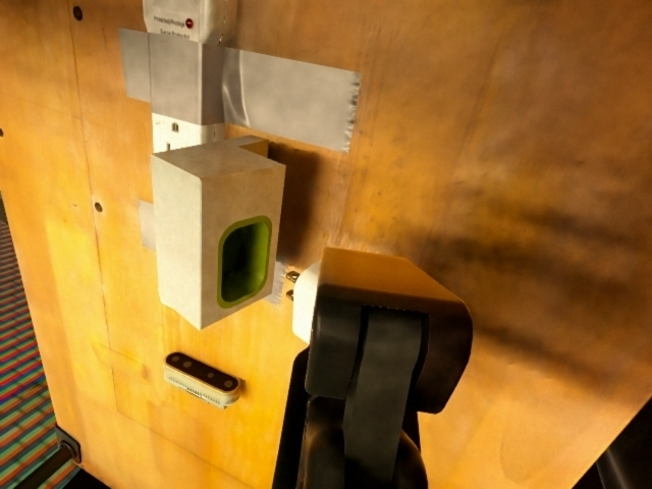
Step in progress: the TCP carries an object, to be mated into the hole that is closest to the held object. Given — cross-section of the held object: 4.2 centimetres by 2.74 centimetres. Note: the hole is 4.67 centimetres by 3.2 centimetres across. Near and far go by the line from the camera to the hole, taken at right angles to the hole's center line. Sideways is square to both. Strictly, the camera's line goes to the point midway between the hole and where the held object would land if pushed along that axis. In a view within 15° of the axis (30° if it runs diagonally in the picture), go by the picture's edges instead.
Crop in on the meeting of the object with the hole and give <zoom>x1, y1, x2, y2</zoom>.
<zoom>170, 160, 330, 320</zoom>
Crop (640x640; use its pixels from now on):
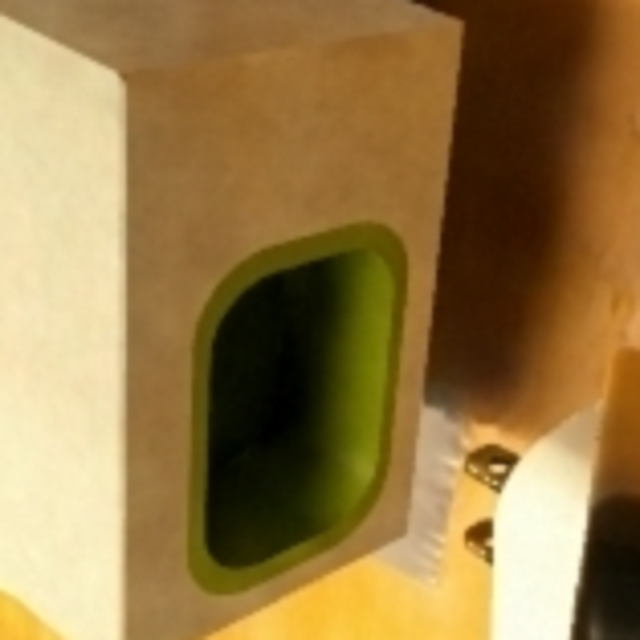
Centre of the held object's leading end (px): (473, 491)
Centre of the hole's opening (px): (301, 411)
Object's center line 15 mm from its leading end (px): (558, 543)
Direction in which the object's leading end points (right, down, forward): [-0.77, -0.39, 0.50]
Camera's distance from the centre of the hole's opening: 20.7 cm
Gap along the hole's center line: 28 mm
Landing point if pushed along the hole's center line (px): (329, 402)

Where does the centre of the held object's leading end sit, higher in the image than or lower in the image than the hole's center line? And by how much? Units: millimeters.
Higher, 3 mm

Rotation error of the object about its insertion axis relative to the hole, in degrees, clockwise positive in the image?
-8

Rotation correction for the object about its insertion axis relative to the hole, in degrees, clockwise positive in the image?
+8

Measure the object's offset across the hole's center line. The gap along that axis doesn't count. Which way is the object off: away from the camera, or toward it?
away
